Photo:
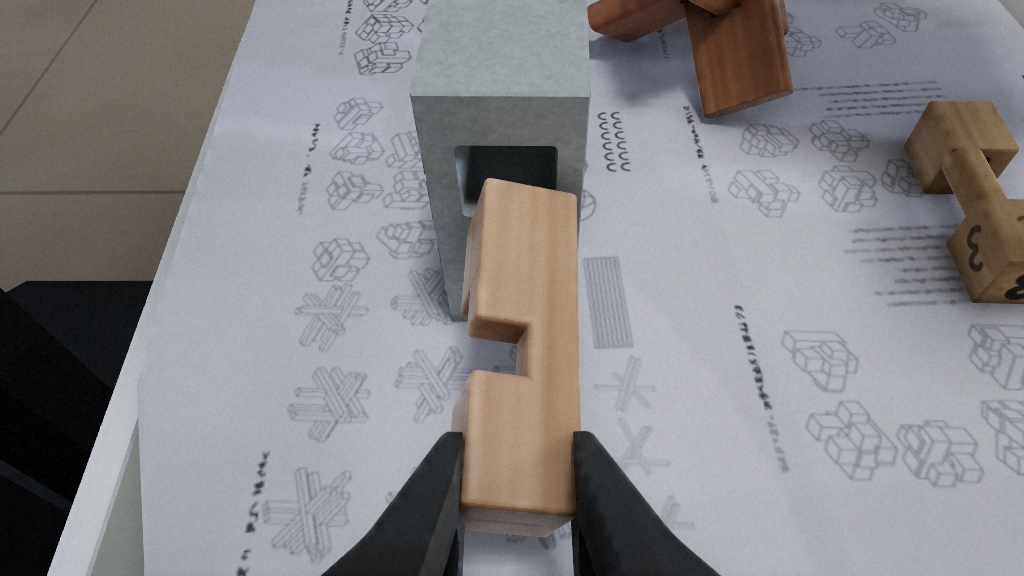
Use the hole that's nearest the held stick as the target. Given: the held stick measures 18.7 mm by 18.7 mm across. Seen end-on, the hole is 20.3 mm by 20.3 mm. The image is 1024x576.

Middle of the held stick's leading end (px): (520, 211)
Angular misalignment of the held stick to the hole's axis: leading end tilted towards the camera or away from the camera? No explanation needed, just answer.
Towards
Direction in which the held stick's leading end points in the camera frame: [0.04, -0.85, 0.52]
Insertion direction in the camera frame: [0.04, -0.80, 0.59]
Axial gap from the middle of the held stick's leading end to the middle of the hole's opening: 4.0 mm
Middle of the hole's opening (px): (507, 183)
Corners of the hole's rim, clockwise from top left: (453, 145), (558, 146), (555, 217), (462, 216)
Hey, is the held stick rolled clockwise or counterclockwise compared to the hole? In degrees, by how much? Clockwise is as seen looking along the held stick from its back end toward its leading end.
16 degrees clockwise
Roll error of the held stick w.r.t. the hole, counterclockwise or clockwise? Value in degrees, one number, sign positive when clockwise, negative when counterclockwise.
+16
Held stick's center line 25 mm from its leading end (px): (516, 318)
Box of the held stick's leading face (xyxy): [467, 174, 578, 244]
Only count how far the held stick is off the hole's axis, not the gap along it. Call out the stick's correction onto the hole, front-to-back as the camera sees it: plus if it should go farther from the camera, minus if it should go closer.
-3.9 mm
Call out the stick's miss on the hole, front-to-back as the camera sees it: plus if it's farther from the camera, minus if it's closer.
+3.9 mm
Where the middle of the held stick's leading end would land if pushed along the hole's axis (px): (521, 197)
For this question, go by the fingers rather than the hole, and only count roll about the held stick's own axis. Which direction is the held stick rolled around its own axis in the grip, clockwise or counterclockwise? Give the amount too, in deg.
14 degrees clockwise
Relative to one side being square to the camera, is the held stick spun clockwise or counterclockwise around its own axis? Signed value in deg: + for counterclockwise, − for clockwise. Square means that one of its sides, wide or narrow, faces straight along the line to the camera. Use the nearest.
-13
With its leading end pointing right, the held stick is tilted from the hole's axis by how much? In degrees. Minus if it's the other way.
-1
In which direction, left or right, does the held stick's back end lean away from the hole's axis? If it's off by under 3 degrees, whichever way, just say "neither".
neither
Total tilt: 5 degrees
